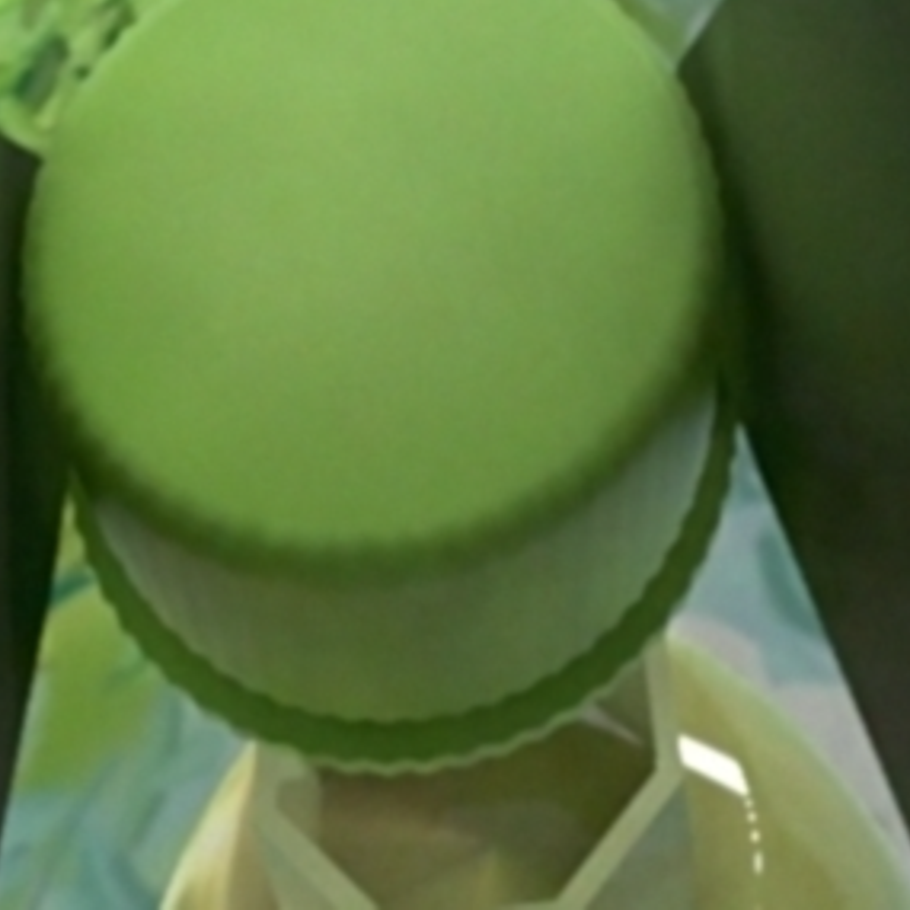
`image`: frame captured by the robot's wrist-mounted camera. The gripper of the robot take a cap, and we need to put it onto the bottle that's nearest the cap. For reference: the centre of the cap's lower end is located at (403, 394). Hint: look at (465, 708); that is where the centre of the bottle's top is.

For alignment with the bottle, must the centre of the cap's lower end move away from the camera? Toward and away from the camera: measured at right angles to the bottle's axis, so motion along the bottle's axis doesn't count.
Yes
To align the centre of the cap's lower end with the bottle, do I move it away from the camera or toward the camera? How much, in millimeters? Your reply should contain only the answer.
Away, 2.7 mm
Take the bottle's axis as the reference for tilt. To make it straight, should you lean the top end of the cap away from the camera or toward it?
away
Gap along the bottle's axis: 31.8 mm
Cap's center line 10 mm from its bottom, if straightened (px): (374, 254)
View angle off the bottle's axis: 31°
